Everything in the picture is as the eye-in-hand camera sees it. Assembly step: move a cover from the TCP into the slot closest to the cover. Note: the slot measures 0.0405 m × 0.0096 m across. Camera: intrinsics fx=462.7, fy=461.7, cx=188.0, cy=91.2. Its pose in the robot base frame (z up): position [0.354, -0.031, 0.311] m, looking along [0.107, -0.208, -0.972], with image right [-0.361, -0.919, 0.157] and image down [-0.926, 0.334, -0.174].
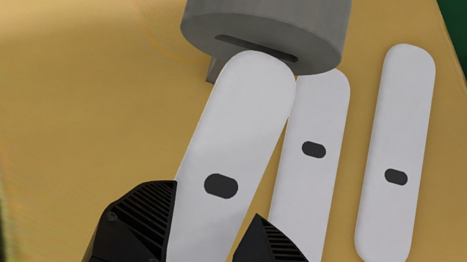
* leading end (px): [273, 56]
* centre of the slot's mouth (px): [257, 48]
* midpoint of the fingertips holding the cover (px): [203, 221]
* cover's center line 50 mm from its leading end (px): [226, 164]
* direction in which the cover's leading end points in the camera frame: [0.39, -0.92, -0.03]
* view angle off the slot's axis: 71 degrees
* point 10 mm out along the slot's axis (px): [253, 68]
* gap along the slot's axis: 7.8 mm
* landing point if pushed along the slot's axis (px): [277, 39]
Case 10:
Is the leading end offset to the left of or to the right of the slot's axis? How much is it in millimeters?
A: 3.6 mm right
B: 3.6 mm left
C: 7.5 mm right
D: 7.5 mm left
C
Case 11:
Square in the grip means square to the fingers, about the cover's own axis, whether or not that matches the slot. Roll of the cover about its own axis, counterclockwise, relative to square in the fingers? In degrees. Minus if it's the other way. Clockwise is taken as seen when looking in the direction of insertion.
-17
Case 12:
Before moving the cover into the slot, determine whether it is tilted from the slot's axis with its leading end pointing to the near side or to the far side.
near side
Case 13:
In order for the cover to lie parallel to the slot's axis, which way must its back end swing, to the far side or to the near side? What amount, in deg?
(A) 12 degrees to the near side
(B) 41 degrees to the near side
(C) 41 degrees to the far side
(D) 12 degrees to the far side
A
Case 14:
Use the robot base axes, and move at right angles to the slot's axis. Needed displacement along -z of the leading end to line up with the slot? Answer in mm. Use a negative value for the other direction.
16.8
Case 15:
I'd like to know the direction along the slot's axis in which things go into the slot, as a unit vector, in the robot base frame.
[0.81, -0.59, 0.00]
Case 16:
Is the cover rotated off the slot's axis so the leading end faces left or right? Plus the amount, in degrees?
right, 10 degrees
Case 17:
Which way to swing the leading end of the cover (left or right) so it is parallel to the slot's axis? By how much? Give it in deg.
left, 10 degrees
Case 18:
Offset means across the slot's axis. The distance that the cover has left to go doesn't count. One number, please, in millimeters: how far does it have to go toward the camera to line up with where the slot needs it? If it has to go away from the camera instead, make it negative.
-15.5 mm
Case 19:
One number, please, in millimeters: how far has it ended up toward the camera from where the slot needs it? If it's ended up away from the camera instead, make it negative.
+15.5 mm
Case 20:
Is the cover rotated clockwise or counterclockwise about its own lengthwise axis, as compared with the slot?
clockwise
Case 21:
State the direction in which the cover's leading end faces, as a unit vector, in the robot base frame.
[0.71, -0.66, 0.25]
